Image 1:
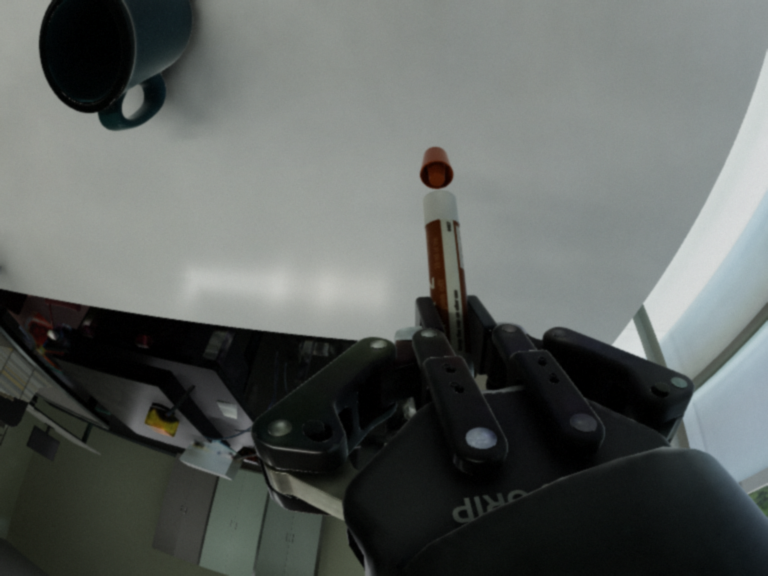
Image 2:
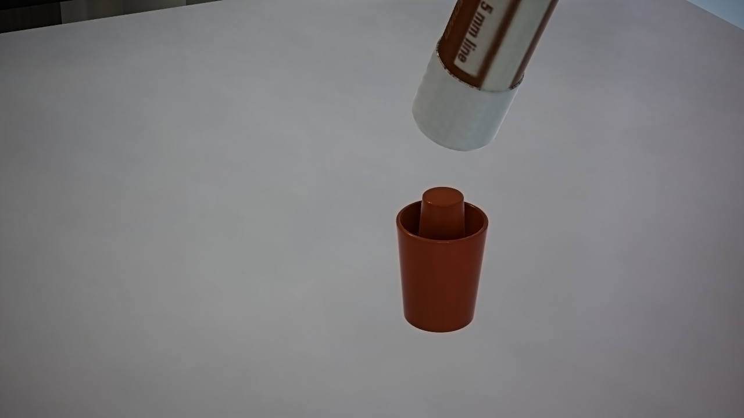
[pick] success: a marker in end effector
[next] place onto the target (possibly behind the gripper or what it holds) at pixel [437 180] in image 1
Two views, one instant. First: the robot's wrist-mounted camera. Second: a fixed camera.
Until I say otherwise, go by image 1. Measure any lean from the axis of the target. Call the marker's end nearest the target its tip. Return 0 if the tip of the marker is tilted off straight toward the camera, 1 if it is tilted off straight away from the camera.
0
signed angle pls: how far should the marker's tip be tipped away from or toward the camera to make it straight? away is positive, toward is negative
+24.0°
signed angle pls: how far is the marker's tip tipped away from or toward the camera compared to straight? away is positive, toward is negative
-24.0°
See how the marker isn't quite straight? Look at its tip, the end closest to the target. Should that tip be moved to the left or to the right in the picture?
Right
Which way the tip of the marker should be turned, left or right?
It should be turned to the right.
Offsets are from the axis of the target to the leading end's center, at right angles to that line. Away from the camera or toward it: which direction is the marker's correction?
Toward the camera.
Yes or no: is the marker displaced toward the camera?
No
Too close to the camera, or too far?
Too far.
